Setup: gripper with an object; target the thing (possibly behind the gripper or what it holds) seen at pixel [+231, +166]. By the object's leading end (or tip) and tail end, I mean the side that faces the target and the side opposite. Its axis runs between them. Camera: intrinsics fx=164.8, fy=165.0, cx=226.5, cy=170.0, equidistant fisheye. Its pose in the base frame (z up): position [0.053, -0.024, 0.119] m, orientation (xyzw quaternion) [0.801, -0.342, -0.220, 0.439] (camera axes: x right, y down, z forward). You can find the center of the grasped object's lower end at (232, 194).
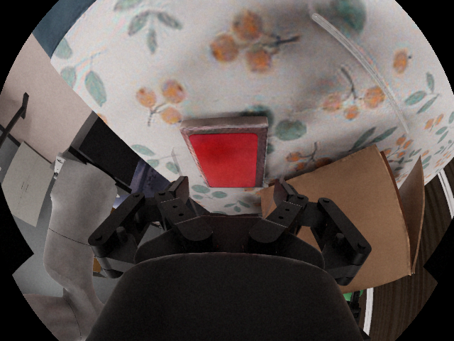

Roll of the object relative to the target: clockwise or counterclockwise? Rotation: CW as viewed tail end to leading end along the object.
clockwise
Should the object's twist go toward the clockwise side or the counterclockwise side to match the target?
counterclockwise
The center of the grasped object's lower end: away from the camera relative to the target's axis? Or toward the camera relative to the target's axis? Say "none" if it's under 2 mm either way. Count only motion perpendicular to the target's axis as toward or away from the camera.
toward
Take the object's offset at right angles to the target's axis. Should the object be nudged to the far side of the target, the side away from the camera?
Yes
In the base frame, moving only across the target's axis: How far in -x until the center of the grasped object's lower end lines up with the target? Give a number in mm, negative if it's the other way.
12
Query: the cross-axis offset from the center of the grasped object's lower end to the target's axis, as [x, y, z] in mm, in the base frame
[-11.8, -8.6, 0.0]
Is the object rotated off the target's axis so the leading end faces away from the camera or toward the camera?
away
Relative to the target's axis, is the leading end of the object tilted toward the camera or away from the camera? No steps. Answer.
away
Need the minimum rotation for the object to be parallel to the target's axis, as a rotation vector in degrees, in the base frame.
[3, -5, 0]
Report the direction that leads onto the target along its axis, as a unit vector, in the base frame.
[0.00, 0.00, -1.00]
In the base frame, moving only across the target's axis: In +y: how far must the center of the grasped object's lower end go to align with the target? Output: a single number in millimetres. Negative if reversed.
-9
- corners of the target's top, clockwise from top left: (184, 131), (271, 128), (261, 188), (209, 188)
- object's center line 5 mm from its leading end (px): (232, 198)
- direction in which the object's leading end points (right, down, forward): [0.04, -0.80, 0.60]
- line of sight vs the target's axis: 57.3 degrees
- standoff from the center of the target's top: 41 mm
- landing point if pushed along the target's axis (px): (233, 159)
